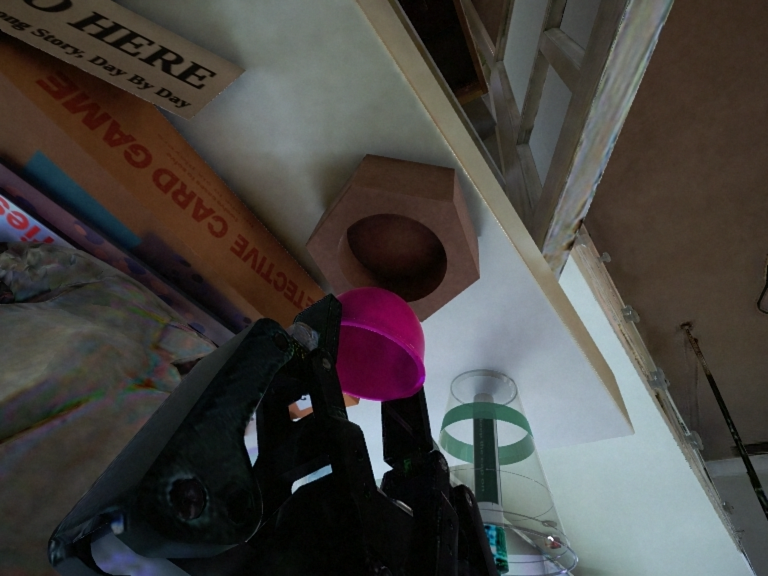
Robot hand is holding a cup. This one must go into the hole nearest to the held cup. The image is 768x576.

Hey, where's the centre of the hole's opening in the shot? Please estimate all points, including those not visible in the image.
(391, 262)

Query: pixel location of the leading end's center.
(379, 310)

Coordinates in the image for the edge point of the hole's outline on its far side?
(381, 301)

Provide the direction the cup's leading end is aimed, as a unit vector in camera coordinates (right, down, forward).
[0.24, -0.68, 0.70]

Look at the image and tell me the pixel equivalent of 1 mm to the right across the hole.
2.0

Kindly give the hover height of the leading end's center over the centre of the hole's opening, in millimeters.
14 mm

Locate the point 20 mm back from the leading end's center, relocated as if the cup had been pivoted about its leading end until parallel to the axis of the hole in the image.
(371, 339)

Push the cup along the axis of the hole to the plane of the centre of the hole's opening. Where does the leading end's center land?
(383, 292)

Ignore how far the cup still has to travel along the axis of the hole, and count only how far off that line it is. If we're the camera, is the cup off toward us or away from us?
away from us

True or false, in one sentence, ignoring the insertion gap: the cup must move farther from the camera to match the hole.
False, it must not move farther from the camera.

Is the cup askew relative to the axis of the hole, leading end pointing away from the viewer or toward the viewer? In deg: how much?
Toward, 4 deg

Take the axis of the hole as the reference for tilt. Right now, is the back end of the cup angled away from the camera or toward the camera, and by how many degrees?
Away from the camera, 4 degrees

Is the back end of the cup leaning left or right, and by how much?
Left, 4°
